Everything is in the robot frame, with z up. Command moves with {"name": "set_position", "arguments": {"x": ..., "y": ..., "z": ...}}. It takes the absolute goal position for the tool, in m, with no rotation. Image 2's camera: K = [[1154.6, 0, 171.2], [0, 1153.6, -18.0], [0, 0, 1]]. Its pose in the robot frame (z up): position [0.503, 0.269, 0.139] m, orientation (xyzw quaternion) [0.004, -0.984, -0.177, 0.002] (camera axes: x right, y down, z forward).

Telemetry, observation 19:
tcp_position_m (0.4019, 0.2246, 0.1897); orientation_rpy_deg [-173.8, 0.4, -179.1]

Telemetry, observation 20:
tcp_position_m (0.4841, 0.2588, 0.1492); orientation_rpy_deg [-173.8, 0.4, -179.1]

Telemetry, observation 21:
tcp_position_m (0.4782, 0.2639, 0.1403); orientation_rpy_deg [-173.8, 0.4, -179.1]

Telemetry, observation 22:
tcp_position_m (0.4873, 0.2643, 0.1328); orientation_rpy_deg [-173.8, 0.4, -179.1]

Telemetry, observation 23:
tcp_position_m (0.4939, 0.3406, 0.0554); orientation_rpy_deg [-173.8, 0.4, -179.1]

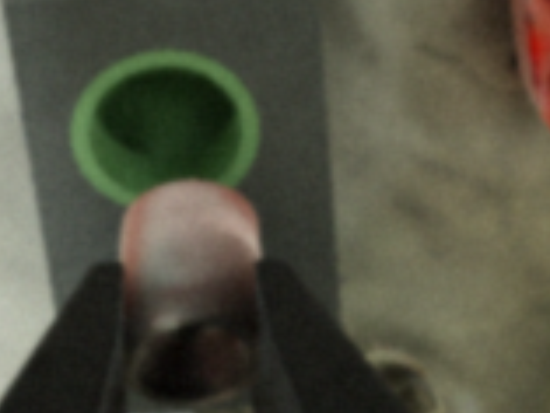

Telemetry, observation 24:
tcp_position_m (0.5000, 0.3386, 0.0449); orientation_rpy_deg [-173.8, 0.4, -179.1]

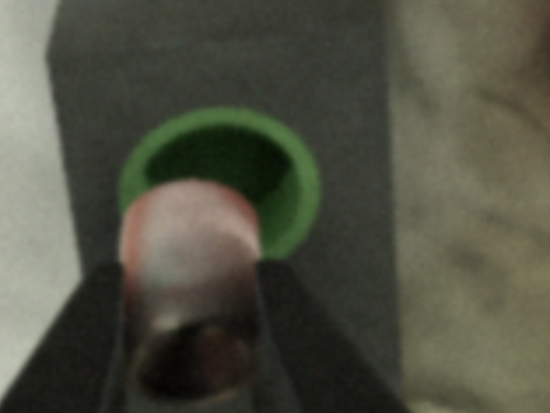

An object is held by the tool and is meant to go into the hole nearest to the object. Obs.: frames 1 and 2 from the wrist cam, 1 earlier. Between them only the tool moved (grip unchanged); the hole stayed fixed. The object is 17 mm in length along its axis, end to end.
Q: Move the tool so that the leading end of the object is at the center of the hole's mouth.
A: {"name": "set_position", "arguments": {"x": 0.4965, "y": 0.3407, "z": 0.0346}}
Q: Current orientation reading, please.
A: [-173.8, 0.4, -179.1]
